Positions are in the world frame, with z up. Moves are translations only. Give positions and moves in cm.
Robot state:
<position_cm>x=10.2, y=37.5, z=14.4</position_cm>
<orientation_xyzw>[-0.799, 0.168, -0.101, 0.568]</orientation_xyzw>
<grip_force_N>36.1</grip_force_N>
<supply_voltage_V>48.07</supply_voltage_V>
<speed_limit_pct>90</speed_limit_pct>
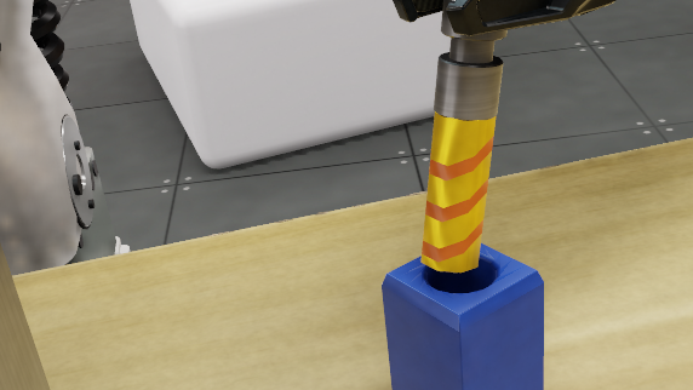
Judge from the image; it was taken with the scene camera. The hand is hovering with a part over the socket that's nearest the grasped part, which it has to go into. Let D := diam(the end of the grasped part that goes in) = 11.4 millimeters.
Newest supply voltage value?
48.07 V
